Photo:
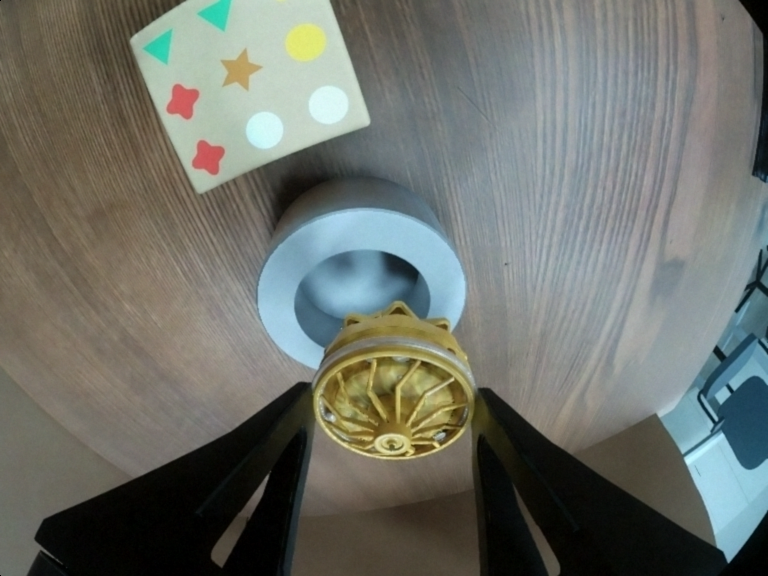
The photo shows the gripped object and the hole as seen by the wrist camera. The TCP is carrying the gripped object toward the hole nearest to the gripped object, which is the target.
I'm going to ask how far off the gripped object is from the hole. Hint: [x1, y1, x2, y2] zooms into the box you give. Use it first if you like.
[210, 210, 530, 530]
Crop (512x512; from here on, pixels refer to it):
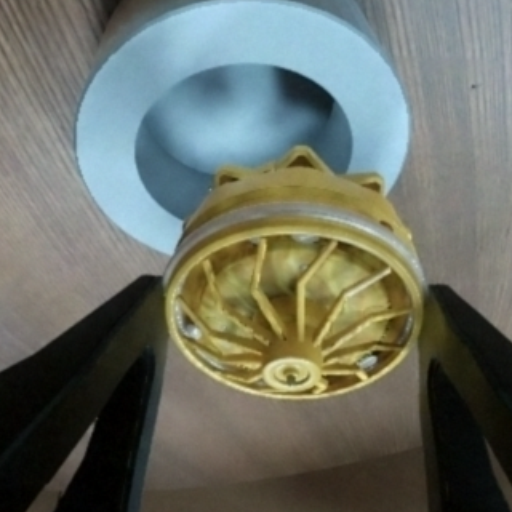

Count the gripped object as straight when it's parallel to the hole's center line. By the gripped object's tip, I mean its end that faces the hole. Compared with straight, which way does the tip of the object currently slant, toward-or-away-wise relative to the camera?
Away from the camera

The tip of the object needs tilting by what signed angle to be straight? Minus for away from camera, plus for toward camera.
+11°

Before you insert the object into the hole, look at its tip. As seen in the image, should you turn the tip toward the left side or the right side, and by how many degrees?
The left side, 8 degrees

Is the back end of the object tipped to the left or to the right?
left

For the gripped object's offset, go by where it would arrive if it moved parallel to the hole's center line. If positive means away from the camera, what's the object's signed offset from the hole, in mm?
+9 mm

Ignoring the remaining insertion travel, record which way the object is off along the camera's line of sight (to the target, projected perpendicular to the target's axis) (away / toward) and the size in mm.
Away, 9 mm
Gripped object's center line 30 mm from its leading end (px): [291, 349]
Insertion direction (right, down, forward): [-0.11, -0.59, 0.80]
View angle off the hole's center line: 40°
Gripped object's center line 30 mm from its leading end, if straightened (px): [317, 363]
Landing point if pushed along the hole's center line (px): [285, 183]
